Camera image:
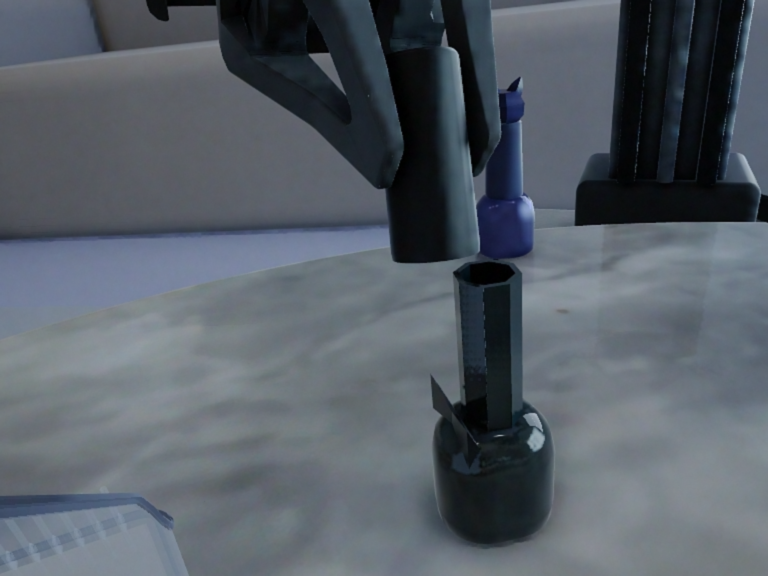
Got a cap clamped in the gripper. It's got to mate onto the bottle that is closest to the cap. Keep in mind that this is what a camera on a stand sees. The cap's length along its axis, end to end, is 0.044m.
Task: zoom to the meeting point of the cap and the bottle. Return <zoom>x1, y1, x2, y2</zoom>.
<zoom>210, 0, 600, 390</zoom>
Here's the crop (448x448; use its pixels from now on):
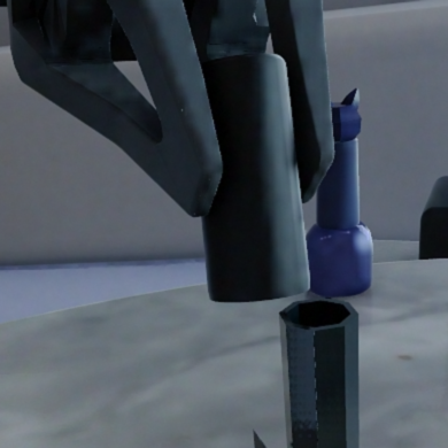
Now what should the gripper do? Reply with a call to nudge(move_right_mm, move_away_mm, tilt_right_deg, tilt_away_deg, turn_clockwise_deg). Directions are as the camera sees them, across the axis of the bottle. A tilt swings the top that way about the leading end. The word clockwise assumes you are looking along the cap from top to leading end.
nudge(11.7, -0.1, 3, -14, 0)
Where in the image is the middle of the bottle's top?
[318, 313]
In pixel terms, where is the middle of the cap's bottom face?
[259, 292]
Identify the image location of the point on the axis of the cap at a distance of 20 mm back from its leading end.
[249, 192]
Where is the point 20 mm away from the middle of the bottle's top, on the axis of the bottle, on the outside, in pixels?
[315, 217]
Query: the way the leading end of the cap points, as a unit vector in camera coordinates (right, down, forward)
[0.12, 0.97, 0.20]
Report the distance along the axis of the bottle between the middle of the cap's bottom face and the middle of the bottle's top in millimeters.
5 mm
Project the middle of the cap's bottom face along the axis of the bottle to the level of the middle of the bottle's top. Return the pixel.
[260, 315]
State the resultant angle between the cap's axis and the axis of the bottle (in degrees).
14
